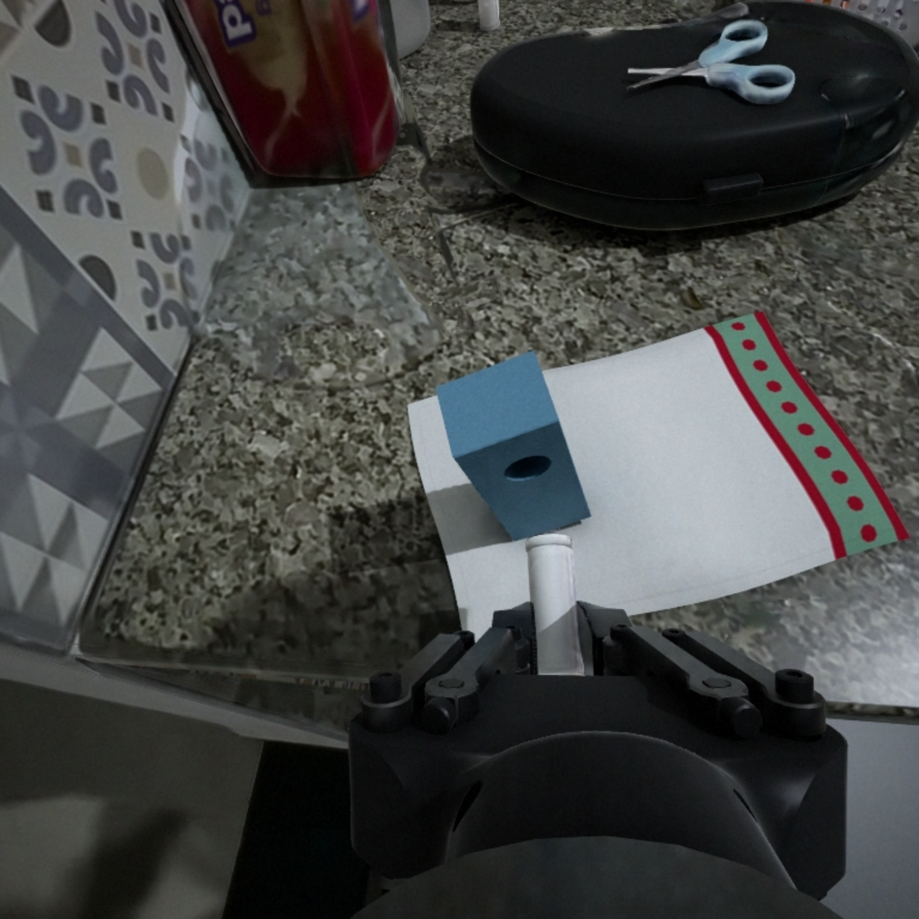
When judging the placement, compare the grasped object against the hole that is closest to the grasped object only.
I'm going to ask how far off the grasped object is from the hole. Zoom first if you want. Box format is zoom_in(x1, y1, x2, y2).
zoom_in(410, 410, 750, 750)
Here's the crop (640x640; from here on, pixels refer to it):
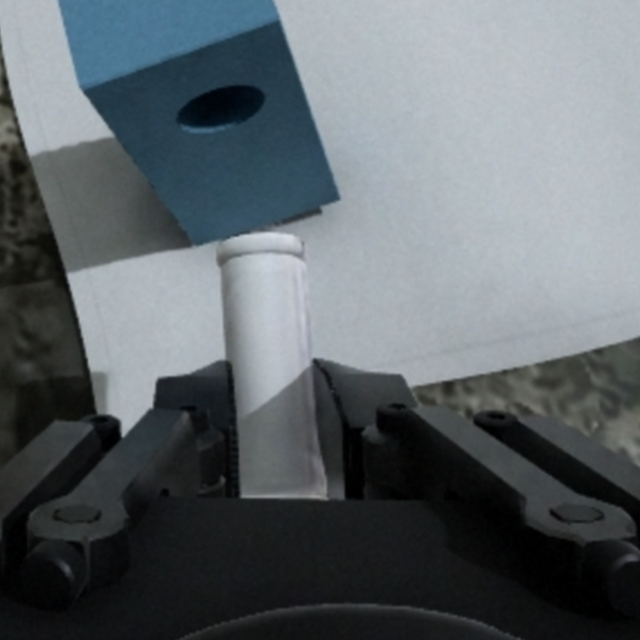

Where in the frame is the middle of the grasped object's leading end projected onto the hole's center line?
[260, 234]

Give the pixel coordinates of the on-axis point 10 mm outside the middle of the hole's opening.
[233, 150]

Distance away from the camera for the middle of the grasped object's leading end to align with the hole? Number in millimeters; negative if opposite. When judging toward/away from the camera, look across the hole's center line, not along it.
-6.4

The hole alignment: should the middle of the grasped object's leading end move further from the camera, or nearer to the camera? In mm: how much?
6.4 mm nearer

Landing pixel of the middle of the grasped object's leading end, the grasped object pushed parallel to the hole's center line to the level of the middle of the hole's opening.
[222, 123]

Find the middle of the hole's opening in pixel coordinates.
[220, 109]

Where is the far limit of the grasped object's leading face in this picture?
[265, 258]

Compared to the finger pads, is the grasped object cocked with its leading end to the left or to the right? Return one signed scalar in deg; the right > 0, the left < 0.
-1

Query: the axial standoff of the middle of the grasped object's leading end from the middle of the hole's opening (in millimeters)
29.1

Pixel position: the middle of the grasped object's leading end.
[260, 245]

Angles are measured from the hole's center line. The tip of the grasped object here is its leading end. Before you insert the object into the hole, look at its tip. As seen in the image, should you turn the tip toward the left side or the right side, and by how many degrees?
The left side, 13 degrees

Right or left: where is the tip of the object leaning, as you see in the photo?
right

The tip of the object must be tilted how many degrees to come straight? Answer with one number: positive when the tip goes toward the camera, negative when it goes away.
-3°

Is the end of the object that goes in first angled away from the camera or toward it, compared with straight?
toward
